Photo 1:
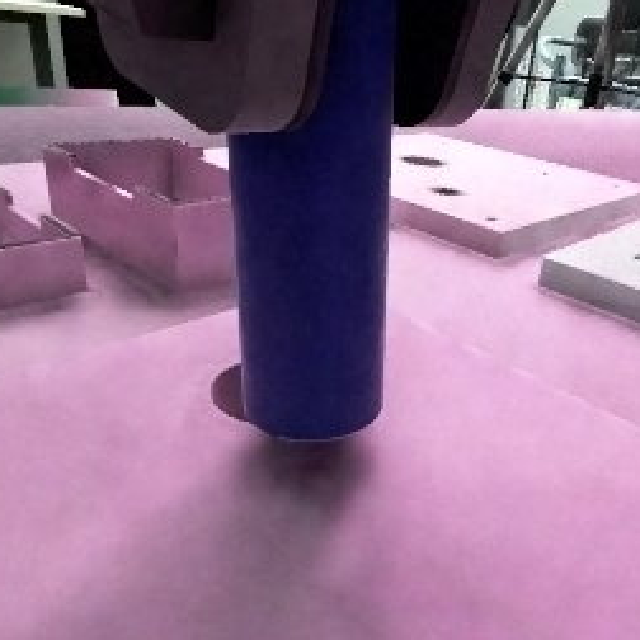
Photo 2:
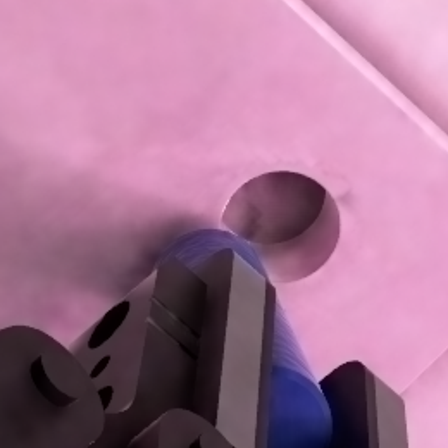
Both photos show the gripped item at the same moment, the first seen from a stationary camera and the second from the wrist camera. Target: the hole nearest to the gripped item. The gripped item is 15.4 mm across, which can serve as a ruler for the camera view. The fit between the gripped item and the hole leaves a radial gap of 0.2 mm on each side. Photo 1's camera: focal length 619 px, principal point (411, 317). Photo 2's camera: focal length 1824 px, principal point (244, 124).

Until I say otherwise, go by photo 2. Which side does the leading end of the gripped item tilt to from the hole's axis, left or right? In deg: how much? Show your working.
Leading end at (207, 281)
10 mm back along its center line: (216, 308)
If it were straight, that would be at (212, 312)
The difference has a component of 5.5 px right
At about 7.78 px/mm, that's 5.5 / 7.78 = 0.7 mm
Its back end leans asin(0.7 / 10) = 4° that way, so its leading end points left
Final answer: 4 degrees left
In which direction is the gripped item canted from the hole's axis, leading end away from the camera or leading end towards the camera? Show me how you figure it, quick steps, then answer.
If it were straight, the gripped item would be seen about 23° from end-on
It's seen about 21° from end-on
Its back end leans 23 - 21 = 2° towards the camera, so its leading end points away from the camera
Final answer: Away
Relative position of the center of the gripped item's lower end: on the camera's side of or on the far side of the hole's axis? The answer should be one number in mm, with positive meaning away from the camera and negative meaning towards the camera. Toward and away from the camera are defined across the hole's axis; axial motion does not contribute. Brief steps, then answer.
Photo 2: leading end at (207, 281), hole at (280, 228)
Photo 1: leading end at (314, 408), hole at (276, 387)
Let g be the gap along the axis, d the offset away from photo 2's camera, and s the offset to the right in photo 2
s ≈ -11.2 mm
In photo 2 it looks 4.2 mm out along the axis: 0.38 g + 0.92 d + 0.05 s = 4.2
In photo 1 it looks -2.4 mm out along the axis: 0.85 g + 0.03 d + 0.53 s = -2.4
Solving: g = 4.0 mm, d = 3.5 mm
Final answer: +3.5
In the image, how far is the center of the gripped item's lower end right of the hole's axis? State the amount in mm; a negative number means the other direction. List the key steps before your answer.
Leading end at (207, 281), hole at (280, 228)
Gap along the axis ≈ 4.1 mm
Pushed straight in, it lands at (205, 270)
Its miss has a component of 82.3 px left
Scale that way ≈ 7.38 px/mm
Offset = 82.3 / 7.38 = 11.2 mm
Final answer: -11.2
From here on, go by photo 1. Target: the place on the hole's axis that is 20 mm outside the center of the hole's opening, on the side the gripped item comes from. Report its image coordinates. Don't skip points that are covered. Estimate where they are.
(278, 240)
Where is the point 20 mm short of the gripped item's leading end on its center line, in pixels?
(312, 234)
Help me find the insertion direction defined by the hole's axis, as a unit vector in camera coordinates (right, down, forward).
[-0.10, 0.90, 0.42]
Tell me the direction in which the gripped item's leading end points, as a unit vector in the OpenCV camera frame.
[-0.05, 0.93, 0.37]
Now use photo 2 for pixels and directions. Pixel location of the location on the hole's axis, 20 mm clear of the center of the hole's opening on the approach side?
(296, 286)
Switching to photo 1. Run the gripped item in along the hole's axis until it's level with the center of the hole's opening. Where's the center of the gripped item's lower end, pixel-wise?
(313, 437)
